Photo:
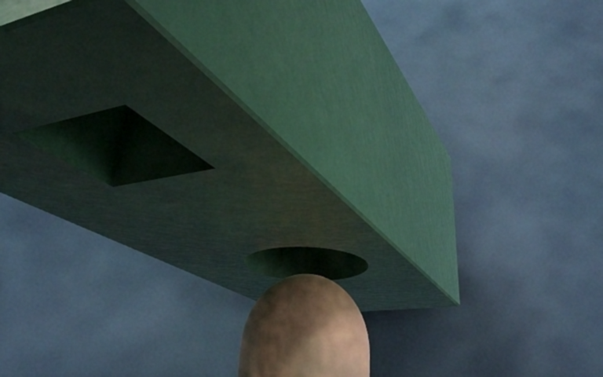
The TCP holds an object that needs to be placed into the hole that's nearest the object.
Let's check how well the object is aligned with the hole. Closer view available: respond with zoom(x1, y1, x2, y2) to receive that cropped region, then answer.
zoom(170, 107, 440, 377)
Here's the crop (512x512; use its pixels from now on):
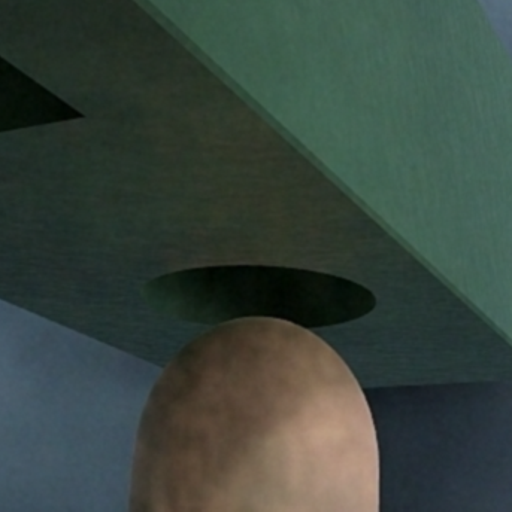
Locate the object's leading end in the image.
(262, 323)
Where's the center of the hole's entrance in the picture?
(258, 300)
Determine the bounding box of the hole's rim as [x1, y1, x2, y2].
[140, 265, 376, 329]
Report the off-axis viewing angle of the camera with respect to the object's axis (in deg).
69°
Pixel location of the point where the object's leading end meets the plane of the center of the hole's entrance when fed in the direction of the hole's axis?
(263, 293)
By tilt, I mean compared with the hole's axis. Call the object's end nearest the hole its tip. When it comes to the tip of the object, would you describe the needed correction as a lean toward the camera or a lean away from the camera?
Toward
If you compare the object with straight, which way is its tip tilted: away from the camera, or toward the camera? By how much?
Away from the camera, 7 degrees
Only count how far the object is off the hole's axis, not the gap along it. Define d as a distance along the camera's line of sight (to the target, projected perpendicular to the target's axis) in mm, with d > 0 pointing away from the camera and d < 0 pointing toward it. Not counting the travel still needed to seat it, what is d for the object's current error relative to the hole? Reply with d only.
-3.4
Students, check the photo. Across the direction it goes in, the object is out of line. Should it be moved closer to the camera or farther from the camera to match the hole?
Farther
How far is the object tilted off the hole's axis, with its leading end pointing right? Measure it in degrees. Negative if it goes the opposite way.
1
